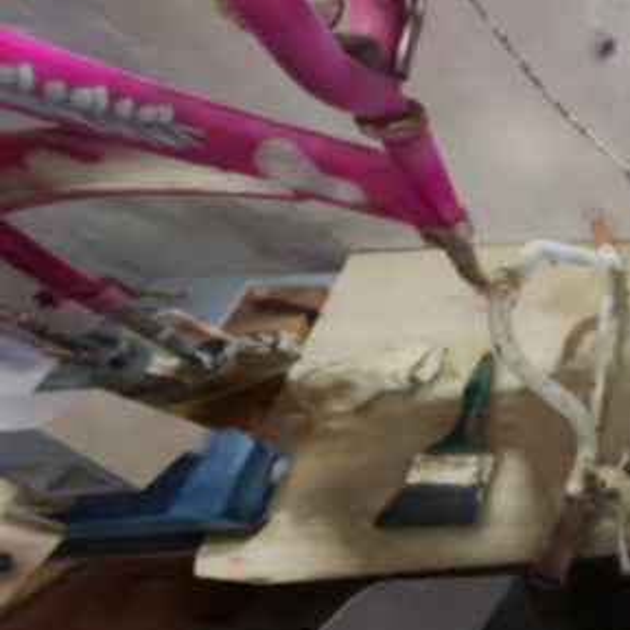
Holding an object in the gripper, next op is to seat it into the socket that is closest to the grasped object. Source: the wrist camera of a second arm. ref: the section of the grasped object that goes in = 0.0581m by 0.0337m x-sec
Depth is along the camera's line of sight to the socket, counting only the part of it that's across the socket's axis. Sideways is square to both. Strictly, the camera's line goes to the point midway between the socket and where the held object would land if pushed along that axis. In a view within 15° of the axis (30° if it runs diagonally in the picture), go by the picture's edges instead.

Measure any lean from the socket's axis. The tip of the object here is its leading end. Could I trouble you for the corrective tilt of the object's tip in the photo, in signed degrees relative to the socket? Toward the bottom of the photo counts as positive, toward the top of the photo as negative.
+7°
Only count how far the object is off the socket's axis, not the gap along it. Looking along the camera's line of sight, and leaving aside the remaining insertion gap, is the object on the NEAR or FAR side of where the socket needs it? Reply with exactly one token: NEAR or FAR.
NEAR
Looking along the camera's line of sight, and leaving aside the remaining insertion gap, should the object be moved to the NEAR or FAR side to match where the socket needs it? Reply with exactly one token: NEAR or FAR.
FAR
